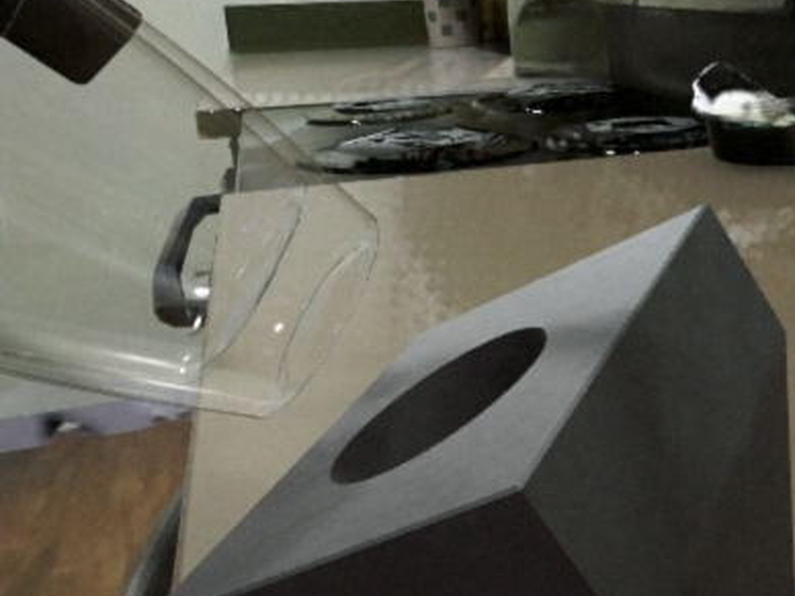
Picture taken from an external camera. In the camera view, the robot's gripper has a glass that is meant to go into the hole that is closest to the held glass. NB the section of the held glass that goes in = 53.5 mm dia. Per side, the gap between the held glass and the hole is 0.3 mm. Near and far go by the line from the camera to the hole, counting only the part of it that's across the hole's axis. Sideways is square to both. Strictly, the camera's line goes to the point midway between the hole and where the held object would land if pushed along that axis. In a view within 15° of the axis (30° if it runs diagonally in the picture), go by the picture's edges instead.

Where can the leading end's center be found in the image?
[324, 318]
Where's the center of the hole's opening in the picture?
[440, 401]
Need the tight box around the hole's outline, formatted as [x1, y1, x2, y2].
[330, 327, 546, 484]
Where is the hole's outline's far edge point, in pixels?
[422, 379]
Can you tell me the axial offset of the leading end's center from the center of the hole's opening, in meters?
0.0295
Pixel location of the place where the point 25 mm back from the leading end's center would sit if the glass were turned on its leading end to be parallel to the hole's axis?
[250, 218]
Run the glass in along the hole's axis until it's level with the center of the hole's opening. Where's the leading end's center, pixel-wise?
[405, 429]
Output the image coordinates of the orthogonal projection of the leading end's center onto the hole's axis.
[361, 291]
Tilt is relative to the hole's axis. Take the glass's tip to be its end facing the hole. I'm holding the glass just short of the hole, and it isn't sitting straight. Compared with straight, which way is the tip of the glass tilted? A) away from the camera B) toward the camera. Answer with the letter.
A
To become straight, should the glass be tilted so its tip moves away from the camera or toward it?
It should be tilted so its tip moves toward the camera.
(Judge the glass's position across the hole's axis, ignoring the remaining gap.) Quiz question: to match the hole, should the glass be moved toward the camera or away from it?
Away from it
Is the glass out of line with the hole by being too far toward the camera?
Yes
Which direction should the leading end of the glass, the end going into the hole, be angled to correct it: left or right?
left
